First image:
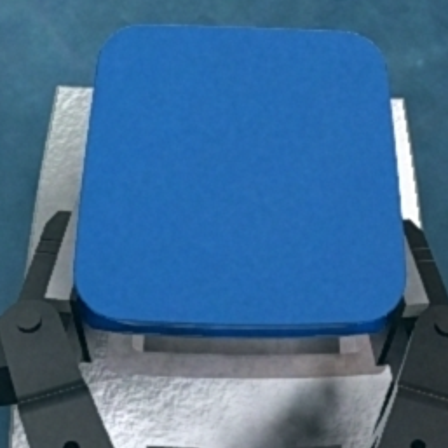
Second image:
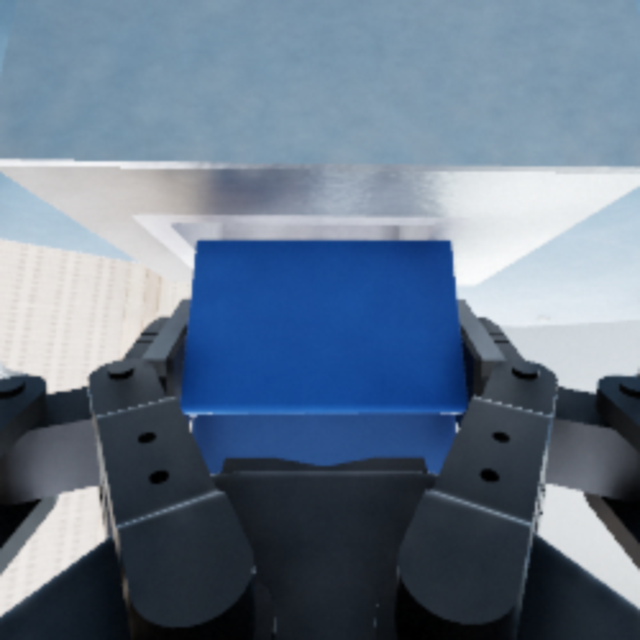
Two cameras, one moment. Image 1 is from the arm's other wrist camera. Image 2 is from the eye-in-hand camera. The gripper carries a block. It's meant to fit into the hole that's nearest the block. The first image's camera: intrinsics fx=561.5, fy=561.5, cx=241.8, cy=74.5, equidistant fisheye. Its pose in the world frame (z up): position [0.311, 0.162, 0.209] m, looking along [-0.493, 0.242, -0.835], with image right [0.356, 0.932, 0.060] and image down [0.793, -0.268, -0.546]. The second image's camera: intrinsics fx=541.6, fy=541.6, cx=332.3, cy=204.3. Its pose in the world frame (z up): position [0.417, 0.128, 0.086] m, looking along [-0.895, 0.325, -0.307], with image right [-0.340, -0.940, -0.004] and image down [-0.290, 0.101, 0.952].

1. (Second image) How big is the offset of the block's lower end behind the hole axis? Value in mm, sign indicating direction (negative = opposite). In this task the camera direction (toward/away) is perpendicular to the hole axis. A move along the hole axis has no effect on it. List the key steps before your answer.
The second image: leading end at x=323, y=275, hole at x=306, y=253
The first image: leading end at x=232, y=227, hole at x=248, y=246
Let g be the gap along the axis, d the offset away from the second image's camera, and s the offset to the right in the second image
s ≈ 5.1 mm
In the second image it looks 6.1 mm out along the axis: 0.98 g + 0.22 d = 6.1
In the first image it looks 3.8 mm out along the axis: 0.28 g + 0.93 d - 0.22 s = 3.8
Solving: g = 5.4 mm, d = 3.7 mm
Final answer: +3.7
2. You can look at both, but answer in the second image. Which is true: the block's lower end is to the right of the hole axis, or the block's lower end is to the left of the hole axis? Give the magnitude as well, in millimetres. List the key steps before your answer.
Leading end at x=323, y=275, hole at x=306, y=253
Gap along the axis ≈ 5.5 mm
Pushed straight in, it lands at x=324, y=256
Its miss has a component of 17.2 px to the right
Scale that way ≈ 3.38 px/mm
Offset = 17.2 / 3.38 = 5.1 mm
Final answer: 5.1 mm right
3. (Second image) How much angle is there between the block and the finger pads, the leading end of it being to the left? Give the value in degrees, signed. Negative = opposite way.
0
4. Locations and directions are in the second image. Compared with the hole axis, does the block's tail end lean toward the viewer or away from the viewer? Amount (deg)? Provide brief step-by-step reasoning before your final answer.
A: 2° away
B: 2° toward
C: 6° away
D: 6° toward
If it were straight, the block would be seen about 80° from end-on
It's seen about 74° from end-on
Its tail end leans 80 - 74 = 6° toward the viewer, so its leading end points away from the viewer
Final answer: D
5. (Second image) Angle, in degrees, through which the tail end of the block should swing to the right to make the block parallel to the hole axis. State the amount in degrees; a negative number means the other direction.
0
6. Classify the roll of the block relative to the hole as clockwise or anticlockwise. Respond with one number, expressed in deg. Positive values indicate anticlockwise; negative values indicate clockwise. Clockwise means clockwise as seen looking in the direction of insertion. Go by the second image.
0
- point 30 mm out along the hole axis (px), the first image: x=257, y=212
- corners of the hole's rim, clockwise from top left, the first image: x=147, y=143, x=348, y=149, x=362, y=352, x=131, y=350
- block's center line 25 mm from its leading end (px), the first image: x=236, y=206
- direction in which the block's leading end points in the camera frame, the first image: [-0.05, 0.47, 0.88]
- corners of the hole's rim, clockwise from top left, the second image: x=167, y=222, x=438, y=225, x=400, y=274, x=217, y=273
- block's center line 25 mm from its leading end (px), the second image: x=323, y=362
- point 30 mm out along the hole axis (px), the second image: x=304, y=360
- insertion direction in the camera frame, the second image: [0.00, -0.95, 0.31]
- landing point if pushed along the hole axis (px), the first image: x=231, y=233
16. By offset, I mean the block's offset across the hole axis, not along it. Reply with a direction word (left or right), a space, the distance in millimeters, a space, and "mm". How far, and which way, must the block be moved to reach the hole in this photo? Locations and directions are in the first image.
right 5.6 mm
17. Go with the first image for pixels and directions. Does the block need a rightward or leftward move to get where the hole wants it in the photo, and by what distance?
Rightward, 5.6 mm
